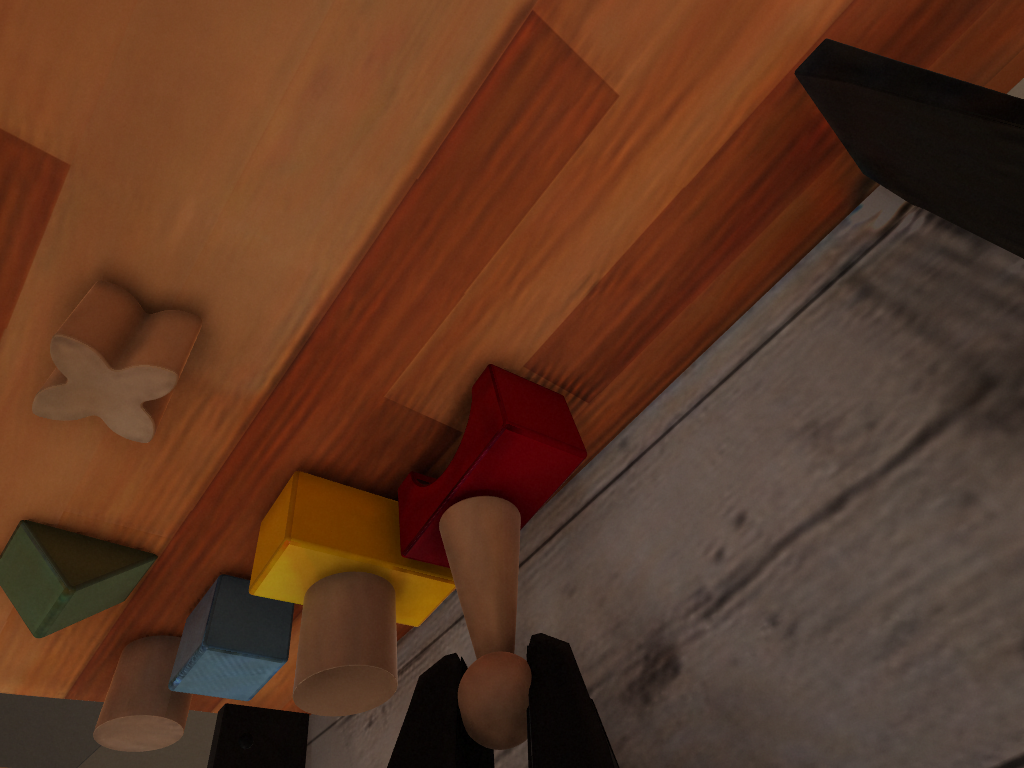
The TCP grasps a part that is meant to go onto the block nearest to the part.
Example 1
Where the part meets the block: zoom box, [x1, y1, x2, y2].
[280, 278, 770, 768]
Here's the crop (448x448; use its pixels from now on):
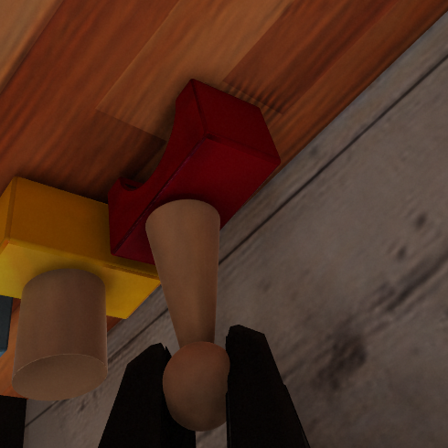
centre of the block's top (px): (193, 211)
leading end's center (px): (182, 222)
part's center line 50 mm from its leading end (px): (201, 383)
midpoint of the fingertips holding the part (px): (209, 363)
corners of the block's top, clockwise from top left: (206, 133), (283, 163), (183, 273), (109, 256)
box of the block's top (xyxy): [109, 133, 283, 273]
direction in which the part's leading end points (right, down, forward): [-0.14, -0.63, 0.76]
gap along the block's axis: 2.3 mm
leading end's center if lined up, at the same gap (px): (194, 217)
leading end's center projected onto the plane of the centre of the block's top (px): (181, 217)
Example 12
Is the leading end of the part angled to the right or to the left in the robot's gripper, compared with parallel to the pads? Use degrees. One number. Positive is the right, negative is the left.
-1.4
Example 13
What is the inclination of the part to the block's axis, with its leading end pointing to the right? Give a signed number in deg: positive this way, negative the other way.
3.3
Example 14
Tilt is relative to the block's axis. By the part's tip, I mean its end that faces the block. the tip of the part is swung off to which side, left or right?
right
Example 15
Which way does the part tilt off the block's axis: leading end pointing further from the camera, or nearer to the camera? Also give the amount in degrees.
nearer, 1.3 deg
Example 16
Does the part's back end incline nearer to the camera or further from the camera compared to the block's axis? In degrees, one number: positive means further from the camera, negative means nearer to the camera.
1.3
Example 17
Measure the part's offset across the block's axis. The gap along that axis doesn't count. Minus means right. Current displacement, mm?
4.1 mm
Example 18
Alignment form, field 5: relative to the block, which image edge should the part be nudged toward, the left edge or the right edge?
Right edge
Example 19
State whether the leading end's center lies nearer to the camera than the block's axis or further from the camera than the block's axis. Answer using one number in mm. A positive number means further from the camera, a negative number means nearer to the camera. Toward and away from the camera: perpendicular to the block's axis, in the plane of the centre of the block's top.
1.6
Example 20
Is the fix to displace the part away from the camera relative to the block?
No
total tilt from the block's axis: 3.5 deg
